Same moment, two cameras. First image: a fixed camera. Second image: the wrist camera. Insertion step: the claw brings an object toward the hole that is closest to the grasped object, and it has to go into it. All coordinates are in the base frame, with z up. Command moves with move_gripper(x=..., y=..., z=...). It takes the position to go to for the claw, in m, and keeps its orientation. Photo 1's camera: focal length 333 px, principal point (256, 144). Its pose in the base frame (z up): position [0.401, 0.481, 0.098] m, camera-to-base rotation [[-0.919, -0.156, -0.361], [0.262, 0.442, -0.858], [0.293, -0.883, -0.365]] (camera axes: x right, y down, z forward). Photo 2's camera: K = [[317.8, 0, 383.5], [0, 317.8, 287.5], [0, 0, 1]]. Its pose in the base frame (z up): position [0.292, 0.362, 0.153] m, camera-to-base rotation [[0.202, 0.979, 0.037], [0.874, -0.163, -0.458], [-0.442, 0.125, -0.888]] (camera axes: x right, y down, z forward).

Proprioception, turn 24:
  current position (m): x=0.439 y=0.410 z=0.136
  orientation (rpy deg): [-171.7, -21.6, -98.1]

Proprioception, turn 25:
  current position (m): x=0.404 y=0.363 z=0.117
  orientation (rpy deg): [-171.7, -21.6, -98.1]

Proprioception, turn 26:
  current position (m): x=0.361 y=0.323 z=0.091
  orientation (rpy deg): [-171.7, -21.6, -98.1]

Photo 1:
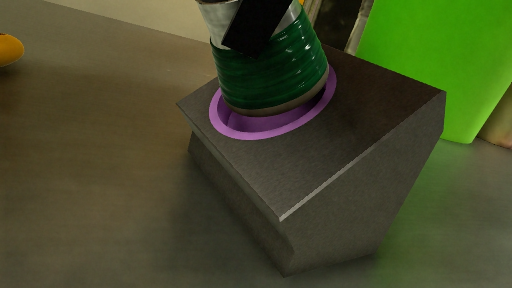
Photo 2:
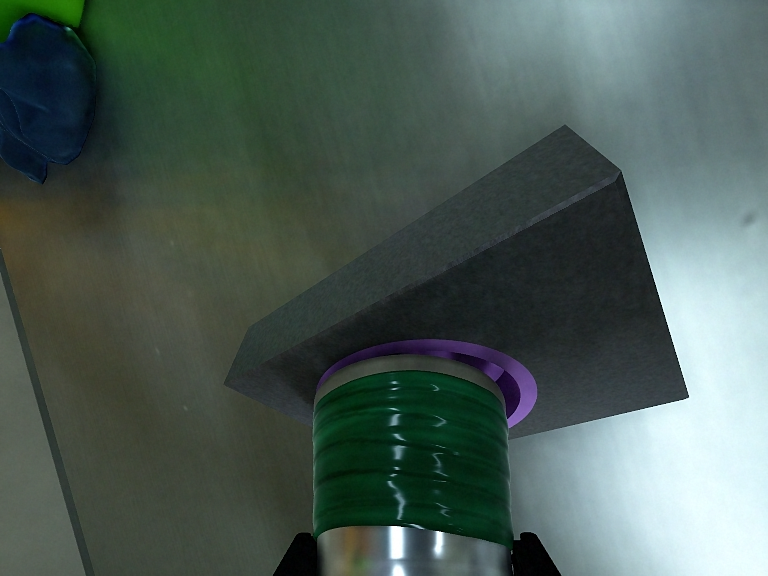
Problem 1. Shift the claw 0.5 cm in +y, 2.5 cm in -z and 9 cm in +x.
move_gripper(x=0.451, y=0.328, z=0.066)
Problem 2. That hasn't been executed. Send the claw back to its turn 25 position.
move_gripper(x=0.404, y=0.363, z=0.117)
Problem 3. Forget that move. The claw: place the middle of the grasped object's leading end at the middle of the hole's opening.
move_gripper(x=0.363, y=0.326, z=0.085)
